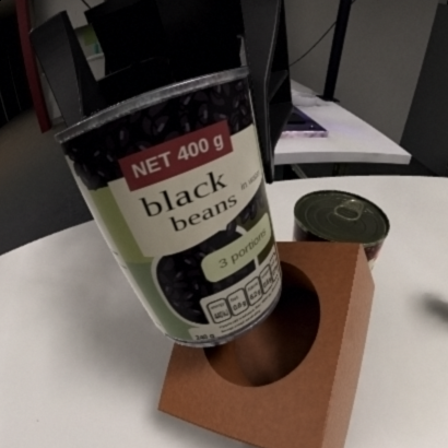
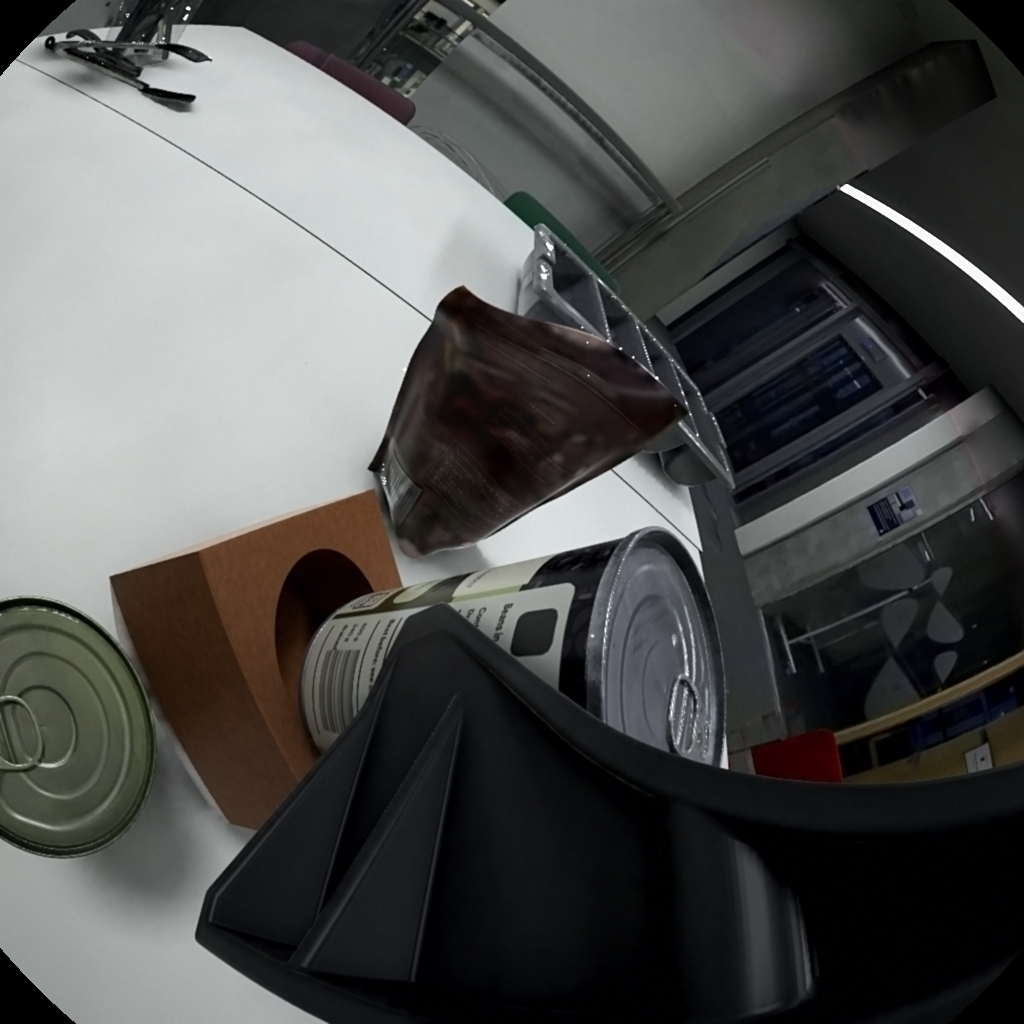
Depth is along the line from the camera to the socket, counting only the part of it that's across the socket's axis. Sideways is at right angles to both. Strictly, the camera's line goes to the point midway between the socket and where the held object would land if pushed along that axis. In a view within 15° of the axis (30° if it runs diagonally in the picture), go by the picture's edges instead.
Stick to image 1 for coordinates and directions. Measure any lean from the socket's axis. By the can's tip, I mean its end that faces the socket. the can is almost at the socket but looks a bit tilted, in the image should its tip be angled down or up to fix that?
its tip should be angled up.

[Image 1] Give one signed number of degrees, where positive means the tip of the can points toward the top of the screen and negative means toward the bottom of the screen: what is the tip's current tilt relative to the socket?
-25.3

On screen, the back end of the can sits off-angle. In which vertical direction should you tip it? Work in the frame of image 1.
Down

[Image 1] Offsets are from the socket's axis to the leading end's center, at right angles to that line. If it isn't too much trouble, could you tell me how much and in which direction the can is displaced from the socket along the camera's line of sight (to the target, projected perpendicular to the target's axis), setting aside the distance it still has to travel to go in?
19 mm away from the camera

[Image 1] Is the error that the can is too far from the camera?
Yes

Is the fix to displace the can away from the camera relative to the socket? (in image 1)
No
